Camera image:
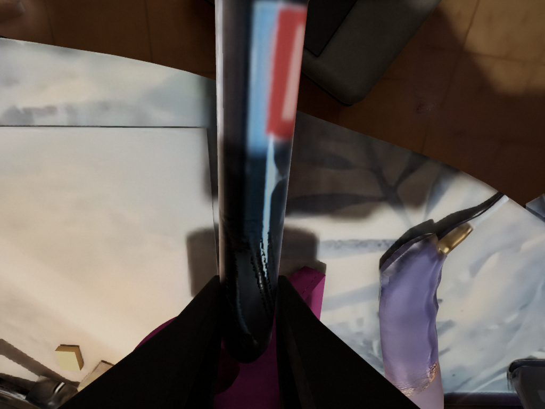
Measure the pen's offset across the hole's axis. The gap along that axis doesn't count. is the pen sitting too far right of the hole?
yes

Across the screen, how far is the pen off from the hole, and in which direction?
11.8 mm to the right

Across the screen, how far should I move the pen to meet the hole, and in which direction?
11.8 mm to the left

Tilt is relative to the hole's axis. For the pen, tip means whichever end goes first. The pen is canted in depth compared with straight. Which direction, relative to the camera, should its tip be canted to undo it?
Toward the camera
